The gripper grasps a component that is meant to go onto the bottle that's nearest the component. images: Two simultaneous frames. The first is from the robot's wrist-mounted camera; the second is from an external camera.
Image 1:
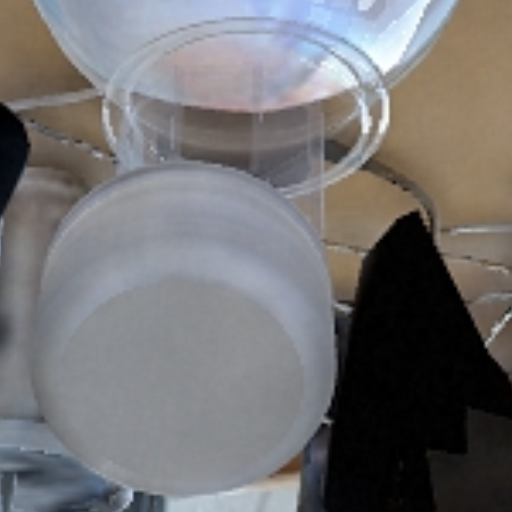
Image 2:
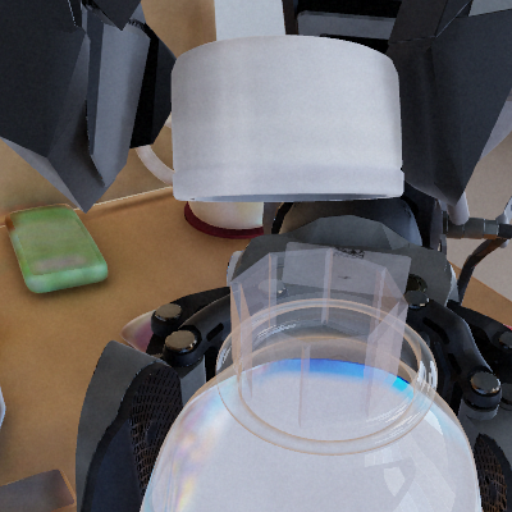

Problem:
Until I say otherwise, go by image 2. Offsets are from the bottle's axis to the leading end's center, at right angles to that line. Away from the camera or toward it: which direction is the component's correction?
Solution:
Toward the camera.
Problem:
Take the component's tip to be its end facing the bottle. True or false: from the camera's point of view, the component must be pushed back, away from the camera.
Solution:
False
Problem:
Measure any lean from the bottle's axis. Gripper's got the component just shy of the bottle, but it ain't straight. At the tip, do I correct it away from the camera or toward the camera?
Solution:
Away
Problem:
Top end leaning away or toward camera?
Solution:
away
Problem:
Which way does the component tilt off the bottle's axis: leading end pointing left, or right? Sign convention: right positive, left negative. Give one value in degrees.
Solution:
4
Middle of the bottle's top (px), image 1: (220, 226)
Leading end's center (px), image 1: (186, 289)
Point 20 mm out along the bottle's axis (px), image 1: (215, 387)
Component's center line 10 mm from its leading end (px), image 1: (183, 342)
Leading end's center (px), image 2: (291, 198)
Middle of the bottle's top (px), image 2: (318, 293)
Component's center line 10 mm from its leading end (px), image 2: (288, 121)
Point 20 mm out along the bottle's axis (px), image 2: (327, 157)
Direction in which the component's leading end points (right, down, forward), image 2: [0.02, 0.99, 0.10]
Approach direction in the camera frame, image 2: [-0.10, 0.82, 0.56]
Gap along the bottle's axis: 11.6 mm
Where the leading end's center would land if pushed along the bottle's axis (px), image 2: (288, 271)
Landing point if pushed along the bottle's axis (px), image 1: (190, 196)
